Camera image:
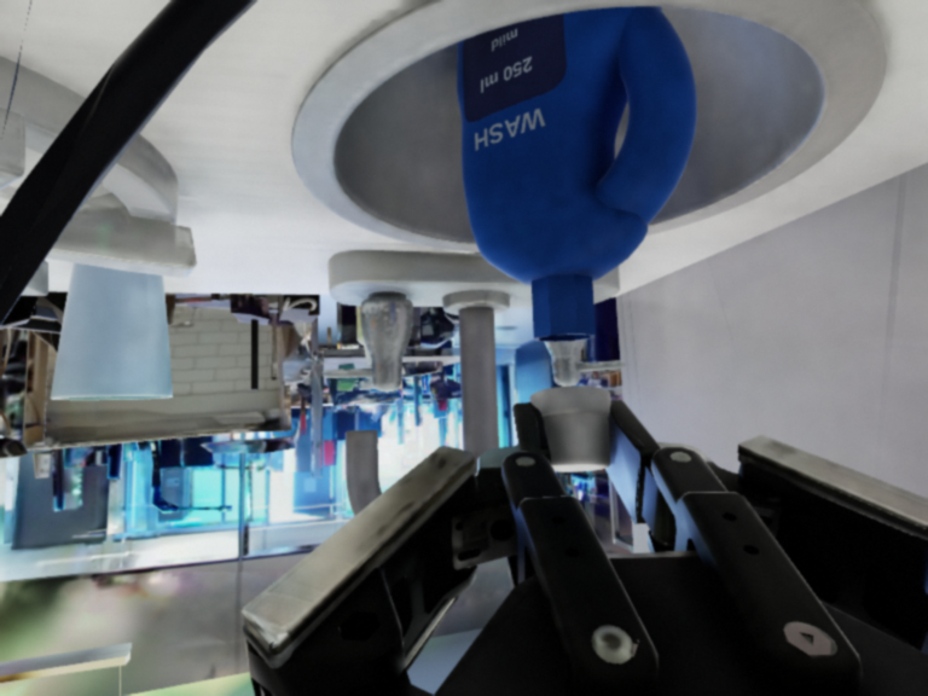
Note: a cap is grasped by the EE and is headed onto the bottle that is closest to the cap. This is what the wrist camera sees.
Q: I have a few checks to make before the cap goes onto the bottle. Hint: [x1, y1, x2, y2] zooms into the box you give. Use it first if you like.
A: [470, 270, 680, 480]
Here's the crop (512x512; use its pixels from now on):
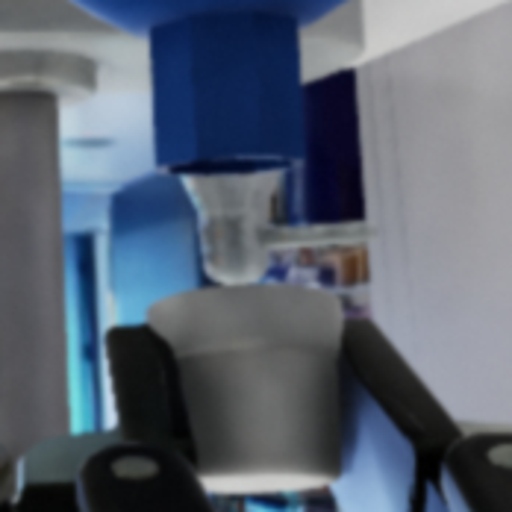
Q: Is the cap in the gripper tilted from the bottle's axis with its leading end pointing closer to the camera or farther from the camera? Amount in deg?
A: 13° farther
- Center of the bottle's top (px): (230, 167)
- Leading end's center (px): (241, 307)
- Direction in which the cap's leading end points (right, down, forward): [-0.01, -0.94, 0.33]
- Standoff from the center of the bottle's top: 18.1 mm
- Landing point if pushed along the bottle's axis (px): (233, 172)
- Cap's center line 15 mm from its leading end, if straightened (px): (248, 422)
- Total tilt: 13°
